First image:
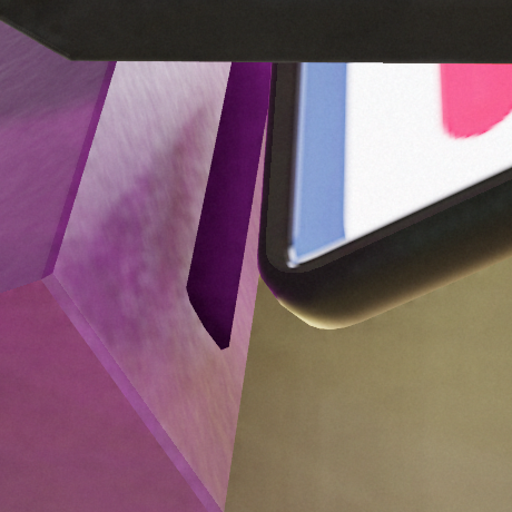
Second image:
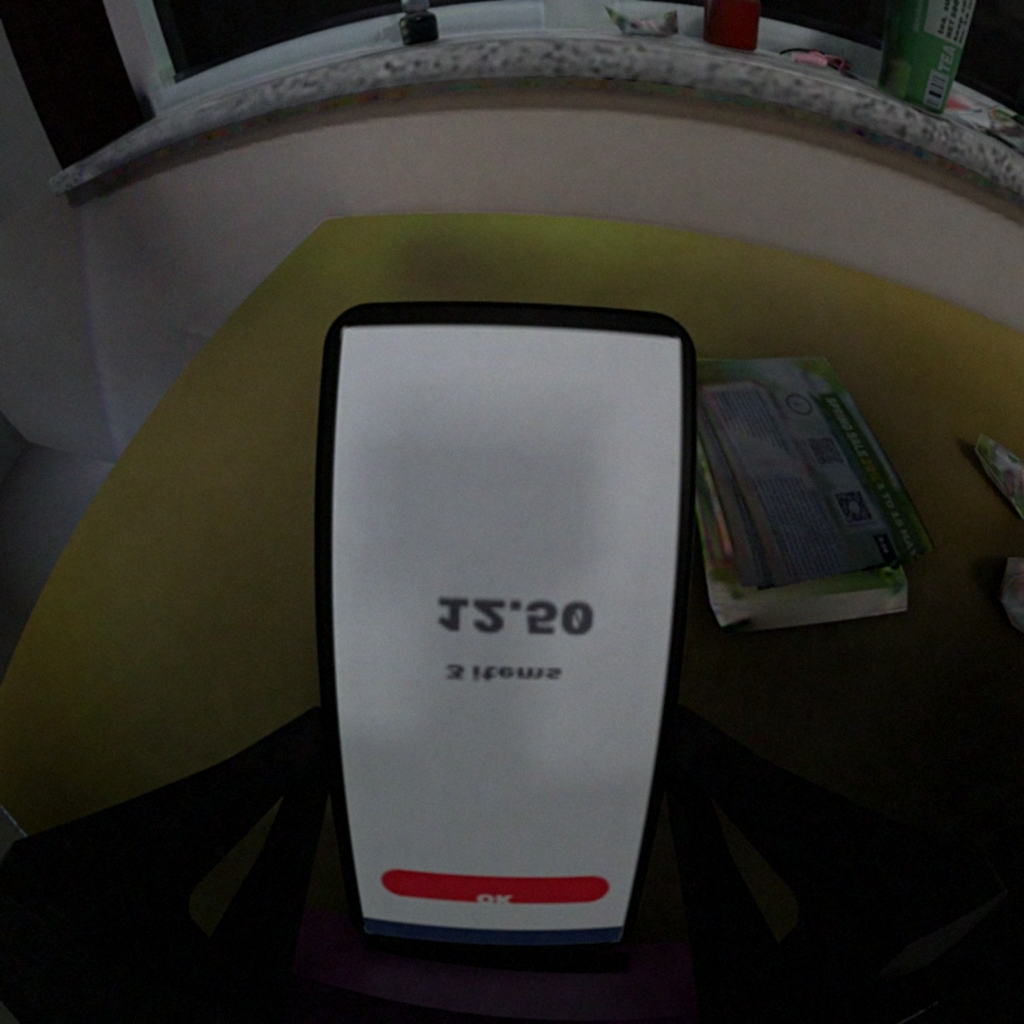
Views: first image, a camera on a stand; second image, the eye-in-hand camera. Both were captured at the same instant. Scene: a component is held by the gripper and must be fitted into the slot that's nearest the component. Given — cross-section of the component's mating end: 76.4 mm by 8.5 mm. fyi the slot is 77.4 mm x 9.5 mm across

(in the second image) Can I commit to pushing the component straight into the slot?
No. Swing the component's back end 10° to the far side, pivoting on its leading end. Twist it 6° clockwise, as seen from its back end. Then guide it straight in.
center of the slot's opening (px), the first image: (245, 113)
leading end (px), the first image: (281, 100)
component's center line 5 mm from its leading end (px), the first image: (316, 81)
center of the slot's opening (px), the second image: (492, 958)
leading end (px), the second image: (491, 946)
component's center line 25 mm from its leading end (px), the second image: (493, 887)
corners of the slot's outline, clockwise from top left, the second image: (365, 927), (630, 952), (633, 972), (354, 945)
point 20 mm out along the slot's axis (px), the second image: (493, 906)
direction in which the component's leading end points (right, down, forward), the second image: [-0.03, 1.00, 0.04]
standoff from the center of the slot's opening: 4.8 mm
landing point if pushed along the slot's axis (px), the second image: (491, 957)
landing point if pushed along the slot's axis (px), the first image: (245, 113)
